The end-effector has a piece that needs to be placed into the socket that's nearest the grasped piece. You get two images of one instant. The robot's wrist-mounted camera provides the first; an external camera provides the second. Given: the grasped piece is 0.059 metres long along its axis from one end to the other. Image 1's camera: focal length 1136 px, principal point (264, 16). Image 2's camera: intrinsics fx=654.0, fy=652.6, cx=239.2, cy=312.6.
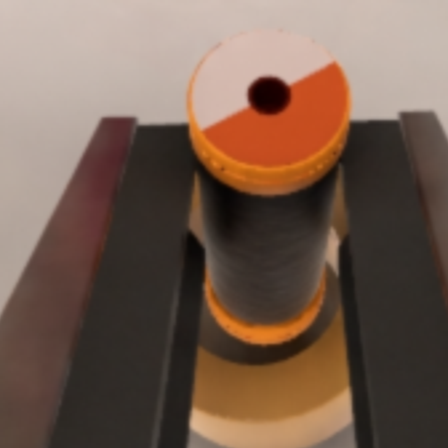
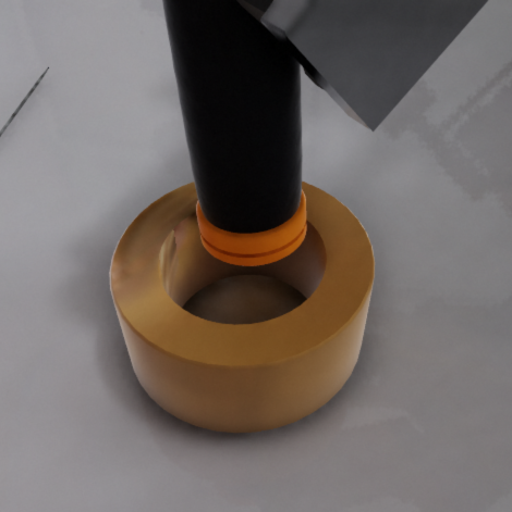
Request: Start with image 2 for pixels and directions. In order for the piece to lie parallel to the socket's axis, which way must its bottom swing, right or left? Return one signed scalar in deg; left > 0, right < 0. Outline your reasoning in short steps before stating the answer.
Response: Bottom at (253, 231)
30 mm back along its center line: (236, 58)
If it were straight, that would be at (251, 65)
The difference has a component of 15.0 px left
At about 7.61 px/mm, that's 15.0 / 7.61 = 2.0 mm
Its upper end leans asin(2.0 / 30) = 4° that way, so its bottom points right
So: 4
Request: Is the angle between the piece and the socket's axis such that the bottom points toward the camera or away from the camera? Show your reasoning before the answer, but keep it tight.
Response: If it were straight, the piece would be seen about 46° from end-on
It's seen about 50° from end-on
Its upper end leans 50 - 46 = 4° away from the camera, so its bottom points toward the camera
So: Toward
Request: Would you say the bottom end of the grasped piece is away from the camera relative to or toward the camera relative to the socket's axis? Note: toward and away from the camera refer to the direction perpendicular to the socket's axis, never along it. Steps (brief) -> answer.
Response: Image 2: bottom at (253, 231), socket at (242, 257)
Image 1: bottom at (264, 286), socket at (254, 271)
Let g be the gap along the axis, d the offset away from image 2's camera, and s the offset to the right in image 2
s ≈ 1.8 mm
In image 2 it looks 4.3 mm out along the axis: 0.69 g + 0.73 d - 0.01 s = 4.3
In image 1 it looks -2.6 mm out along the axis: 0.35 g - 0.7 d - 0.63 s = -2.6
Solving: g = 2.6 mm, d = 3.4 mm
So: Away
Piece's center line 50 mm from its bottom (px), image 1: (268, 132)
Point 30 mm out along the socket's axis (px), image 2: (238, 99)
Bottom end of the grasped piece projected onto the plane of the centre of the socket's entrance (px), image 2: (253, 243)
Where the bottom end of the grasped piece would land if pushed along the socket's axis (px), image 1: (266, 292)
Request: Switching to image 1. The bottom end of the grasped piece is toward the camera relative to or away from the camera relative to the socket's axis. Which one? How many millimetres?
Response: Toward, 3.7 mm
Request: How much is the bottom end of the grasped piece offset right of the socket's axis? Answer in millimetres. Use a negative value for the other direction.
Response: 0.9
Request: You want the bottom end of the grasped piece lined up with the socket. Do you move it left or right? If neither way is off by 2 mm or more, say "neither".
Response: neither
